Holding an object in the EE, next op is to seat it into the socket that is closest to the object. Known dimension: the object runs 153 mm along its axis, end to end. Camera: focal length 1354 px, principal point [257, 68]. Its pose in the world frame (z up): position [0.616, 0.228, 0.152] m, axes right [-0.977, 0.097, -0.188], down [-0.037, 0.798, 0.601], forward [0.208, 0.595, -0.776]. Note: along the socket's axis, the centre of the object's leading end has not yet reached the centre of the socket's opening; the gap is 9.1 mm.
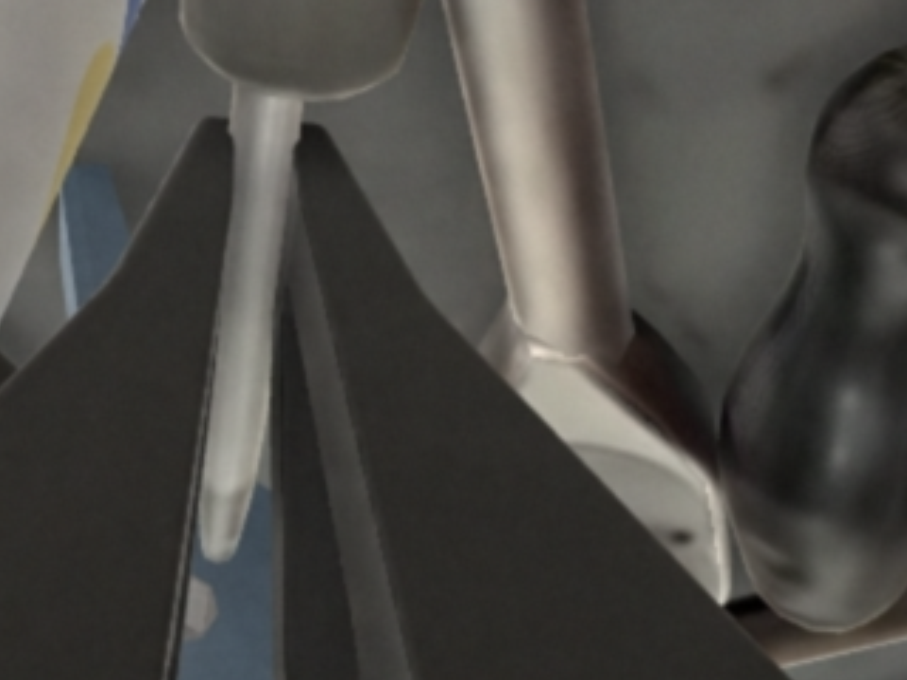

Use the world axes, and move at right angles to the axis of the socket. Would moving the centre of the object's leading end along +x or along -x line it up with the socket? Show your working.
Move right ≈ -3.7 mm, along [-0.97, 0.18, -0.14]
Move farther from the camera ≈ -1.7 mm, along [0.13, -0.02, -0.99]
x: -3.7 × -0.97 + -1.7 × 0.13 = 3.4 mm
Final answer: +x

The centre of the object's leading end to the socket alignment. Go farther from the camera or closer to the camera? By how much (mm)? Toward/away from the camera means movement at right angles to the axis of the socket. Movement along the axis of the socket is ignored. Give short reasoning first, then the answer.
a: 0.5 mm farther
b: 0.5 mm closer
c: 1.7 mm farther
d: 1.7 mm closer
Leading end at [217, 552], socket at [180, 606]
Gap along the axis ≈ 9.1 mm
Pushed straight in, it lands at [213, 595]
Its miss has a component of 13.9 px farther from the camera
Scale that way ≈ 8.1 px/mm
Offset = 13.9 / 8.1 = 1.7 mm
Final answer: d

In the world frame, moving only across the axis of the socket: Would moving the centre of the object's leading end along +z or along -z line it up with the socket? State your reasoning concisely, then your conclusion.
Move right ≈ -3.7 mm, along [-0.97, 0.18, -0.14]
Move farther from the camera ≈ -1.7 mm, along [0.13, -0.02, -0.99]
z: -3.7 × -0.14 + -1.7 × -0.99 = 2.2 mm
Final answer: +z

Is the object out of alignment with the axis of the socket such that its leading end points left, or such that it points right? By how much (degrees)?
1° left

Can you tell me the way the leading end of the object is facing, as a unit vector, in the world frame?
[0.17, 0.98, 0.14]

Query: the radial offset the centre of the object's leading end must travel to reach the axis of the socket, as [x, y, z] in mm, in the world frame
[3.3, -0.6, 2.2]

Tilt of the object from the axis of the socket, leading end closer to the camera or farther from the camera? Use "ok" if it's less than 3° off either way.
Closer

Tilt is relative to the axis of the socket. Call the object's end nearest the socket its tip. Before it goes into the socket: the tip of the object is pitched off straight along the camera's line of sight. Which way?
Toward the lens

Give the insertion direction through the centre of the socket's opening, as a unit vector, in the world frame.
[0.18, 0.98, 0.00]

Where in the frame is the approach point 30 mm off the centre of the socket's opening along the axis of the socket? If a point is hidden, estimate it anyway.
[192, 448]

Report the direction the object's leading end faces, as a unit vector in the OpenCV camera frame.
[-0.09, 0.86, 0.50]

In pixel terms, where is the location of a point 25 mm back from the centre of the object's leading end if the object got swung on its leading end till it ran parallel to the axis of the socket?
[232, 413]

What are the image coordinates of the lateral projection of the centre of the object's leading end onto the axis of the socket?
[183, 563]
